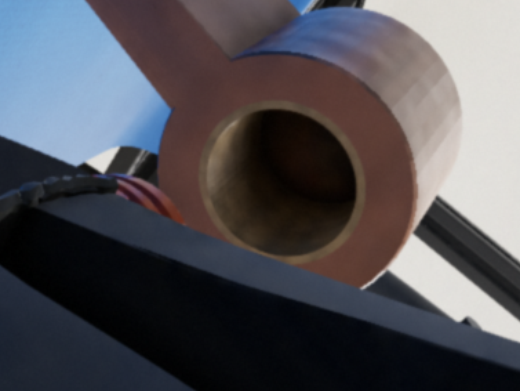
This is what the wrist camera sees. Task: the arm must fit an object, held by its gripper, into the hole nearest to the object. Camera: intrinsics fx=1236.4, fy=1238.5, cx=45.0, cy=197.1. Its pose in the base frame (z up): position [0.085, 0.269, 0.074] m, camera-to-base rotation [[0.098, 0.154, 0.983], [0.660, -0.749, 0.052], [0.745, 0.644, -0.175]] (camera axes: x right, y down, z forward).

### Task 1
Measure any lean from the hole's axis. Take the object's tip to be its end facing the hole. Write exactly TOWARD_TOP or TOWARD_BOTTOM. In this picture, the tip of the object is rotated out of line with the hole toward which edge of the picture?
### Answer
TOWARD_BOTTOM
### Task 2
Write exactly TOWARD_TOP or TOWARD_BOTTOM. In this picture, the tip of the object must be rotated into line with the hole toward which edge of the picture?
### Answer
TOWARD_TOP
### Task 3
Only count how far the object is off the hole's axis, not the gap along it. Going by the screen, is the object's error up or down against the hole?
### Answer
The error is up on the screen.
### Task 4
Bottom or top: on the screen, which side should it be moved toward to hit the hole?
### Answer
bottom
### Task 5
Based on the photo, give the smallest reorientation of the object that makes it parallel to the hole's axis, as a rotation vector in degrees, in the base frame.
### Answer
[-7, 10, 9]
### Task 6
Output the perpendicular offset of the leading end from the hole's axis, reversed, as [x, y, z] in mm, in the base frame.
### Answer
[-1.3, 1.9, 6.1]
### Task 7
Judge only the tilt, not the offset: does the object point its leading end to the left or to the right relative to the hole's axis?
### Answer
Right
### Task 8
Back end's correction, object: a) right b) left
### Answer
a
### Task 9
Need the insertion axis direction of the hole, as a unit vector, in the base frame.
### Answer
[0.82, 0.57, 0.00]
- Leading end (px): (120, 257)
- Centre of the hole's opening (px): (279, 183)
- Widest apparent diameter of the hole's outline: 155 px
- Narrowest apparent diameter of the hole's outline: 140 px
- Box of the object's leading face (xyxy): [48, 173, 197, 342]
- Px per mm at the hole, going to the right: 8.2
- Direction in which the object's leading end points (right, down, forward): [0.52, -0.05, 0.85]
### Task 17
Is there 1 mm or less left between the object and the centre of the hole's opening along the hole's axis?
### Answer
No
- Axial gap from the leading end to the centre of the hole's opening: 32.9 mm
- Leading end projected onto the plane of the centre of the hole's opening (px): (229, 165)
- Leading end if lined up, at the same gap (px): (179, 282)
